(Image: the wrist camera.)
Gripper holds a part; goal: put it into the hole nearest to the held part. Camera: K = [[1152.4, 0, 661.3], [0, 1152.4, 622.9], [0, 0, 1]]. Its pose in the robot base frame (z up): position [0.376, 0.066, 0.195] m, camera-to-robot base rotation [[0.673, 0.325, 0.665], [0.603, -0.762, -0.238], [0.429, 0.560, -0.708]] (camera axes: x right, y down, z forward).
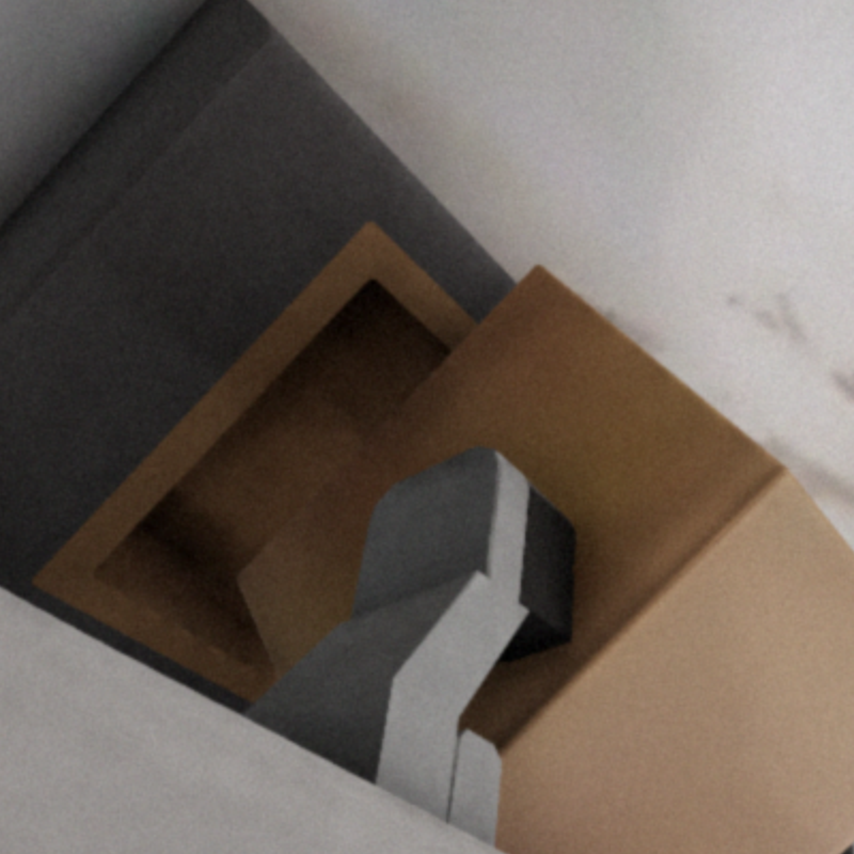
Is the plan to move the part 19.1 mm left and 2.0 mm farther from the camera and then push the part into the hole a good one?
Not yet. Tilt the part's tail end 2.5° left, pivoting on its leading end. Then make that move, and push it straight in.
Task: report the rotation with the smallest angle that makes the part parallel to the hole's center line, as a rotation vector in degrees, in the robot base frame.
[2, -1, 0]
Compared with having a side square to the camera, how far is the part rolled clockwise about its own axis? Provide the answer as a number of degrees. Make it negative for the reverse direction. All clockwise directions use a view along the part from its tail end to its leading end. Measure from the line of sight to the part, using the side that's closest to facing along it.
-9.5
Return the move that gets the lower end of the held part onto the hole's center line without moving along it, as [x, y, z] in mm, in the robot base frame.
[-7.7, -17.6, 0.0]
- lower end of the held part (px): [518, 539]
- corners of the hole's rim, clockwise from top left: [372, 276], [622, 510], [384, 741], [83, 576]
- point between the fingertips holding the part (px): [659, 644]
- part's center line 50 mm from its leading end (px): [672, 736]
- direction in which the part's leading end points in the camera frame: [-0.46, -0.54, 0.70]
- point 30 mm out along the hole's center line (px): [431, 644]
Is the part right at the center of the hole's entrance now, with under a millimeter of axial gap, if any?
no
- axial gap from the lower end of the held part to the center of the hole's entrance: 20.9 mm
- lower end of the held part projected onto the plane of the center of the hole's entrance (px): [475, 474]
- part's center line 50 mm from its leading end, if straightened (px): [658, 747]
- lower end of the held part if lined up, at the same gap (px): [414, 610]
